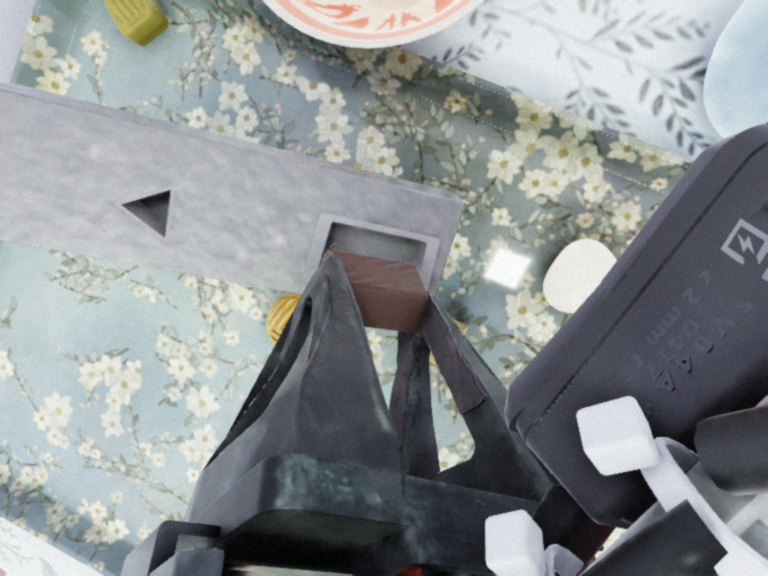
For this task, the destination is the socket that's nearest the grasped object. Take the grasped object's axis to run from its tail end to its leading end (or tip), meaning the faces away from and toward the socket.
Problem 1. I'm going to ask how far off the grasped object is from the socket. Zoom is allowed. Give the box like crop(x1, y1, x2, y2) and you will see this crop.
crop(250, 150, 470, 370)
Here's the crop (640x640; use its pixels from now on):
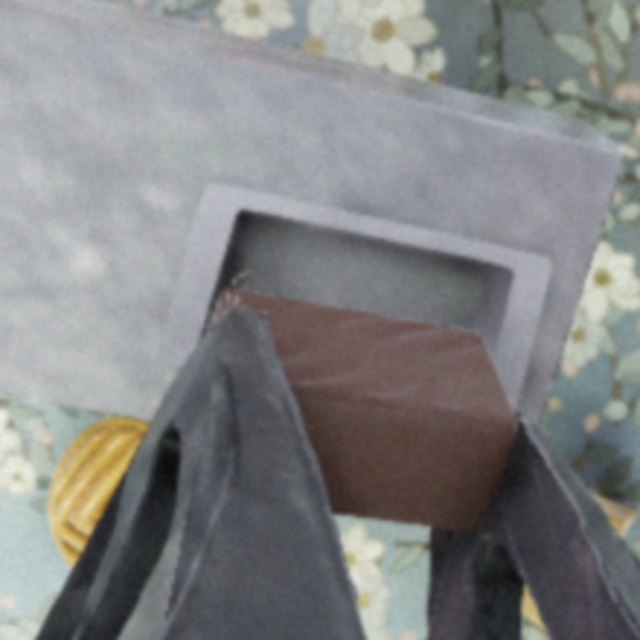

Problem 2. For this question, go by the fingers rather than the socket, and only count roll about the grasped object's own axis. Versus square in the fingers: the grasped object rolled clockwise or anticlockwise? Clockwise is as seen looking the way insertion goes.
Anticlockwise

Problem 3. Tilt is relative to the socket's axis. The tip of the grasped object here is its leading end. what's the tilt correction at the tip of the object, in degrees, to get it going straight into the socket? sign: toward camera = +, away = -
-12°

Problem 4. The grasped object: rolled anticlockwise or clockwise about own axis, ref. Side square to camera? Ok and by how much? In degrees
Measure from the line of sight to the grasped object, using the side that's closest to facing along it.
Clockwise, 29 deg

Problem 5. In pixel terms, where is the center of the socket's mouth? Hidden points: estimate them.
[361, 310]

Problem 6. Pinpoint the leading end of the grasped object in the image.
[336, 355]

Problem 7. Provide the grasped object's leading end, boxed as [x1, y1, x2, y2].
[188, 285, 472, 424]

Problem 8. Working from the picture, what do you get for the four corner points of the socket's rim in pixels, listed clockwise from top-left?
[231, 205], [524, 269], [482, 407], [197, 352]

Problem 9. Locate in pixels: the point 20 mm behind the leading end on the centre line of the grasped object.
[363, 455]

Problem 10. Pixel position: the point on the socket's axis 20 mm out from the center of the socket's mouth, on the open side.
[385, 367]

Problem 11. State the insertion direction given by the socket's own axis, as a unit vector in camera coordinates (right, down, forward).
[-0.15, -0.38, 0.91]

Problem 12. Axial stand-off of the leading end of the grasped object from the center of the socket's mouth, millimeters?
10.9 mm

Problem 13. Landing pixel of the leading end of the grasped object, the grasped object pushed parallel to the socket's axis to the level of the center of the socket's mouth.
[326, 324]
